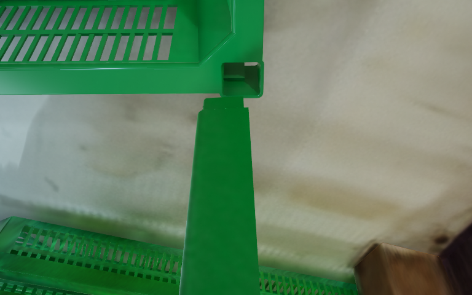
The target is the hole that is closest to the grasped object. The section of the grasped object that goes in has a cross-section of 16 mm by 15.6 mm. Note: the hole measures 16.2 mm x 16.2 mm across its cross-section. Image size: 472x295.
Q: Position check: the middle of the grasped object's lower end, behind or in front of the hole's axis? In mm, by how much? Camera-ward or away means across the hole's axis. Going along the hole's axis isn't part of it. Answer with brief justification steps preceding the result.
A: Leading end at (224, 113), hole at (241, 79)
Gap along the axis ≈ 16.7 mm
Pushed straight in, it lands at (225, 90)
Its miss has a component of 11.6 px away from the viewer
Scale that way ≈ 2.02 px/mm
Offset = 11.6 / 2.02 = 5.7 mm
=> Behind, 5.7 mm
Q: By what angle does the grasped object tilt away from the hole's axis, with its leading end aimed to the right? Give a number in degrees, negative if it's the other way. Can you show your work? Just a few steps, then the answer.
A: Leading end at (224, 113)
50 mm back along its center line: (223, 201)
If it were straight, that would be at (220, 206)
The difference has a component of 3.0 px to the right
At about 3.21 px/mm, that's 3.0 / 3.21 = 0.9 mm
Its rear end leans asin(0.9 / 50) = 1° that way, so its leading end points to the left
=> -1
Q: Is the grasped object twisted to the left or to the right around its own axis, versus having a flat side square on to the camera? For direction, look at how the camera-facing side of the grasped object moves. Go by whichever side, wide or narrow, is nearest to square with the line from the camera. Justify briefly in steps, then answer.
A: Across its leading end, its midline runs from (205, 114) to (244, 112)
Square to the camera, that would run from (205, 113) to (244, 114)
So it's rolled about 5° to the left
=> Left
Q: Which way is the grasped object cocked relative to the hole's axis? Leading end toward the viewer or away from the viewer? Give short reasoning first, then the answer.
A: If it were straight, the grasped object would be seen about 36° from end-on
It's seen about 33° from end-on
Its rear end leans 36 - 33 = 3° toward the viewer, so its leading end points away from the viewer
=> Away
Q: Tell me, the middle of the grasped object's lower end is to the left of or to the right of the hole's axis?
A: Left
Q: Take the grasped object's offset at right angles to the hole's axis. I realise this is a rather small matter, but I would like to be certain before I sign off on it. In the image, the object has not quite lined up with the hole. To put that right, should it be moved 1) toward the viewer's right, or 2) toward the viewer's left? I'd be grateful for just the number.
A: 1
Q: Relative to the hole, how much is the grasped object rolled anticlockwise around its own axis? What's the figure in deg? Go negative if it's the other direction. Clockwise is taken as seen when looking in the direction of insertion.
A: 3
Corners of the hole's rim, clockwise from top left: (221, 62), (260, 62), (259, 95), (222, 96)
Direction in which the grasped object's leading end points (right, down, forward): [-0.01, -0.61, 0.80]
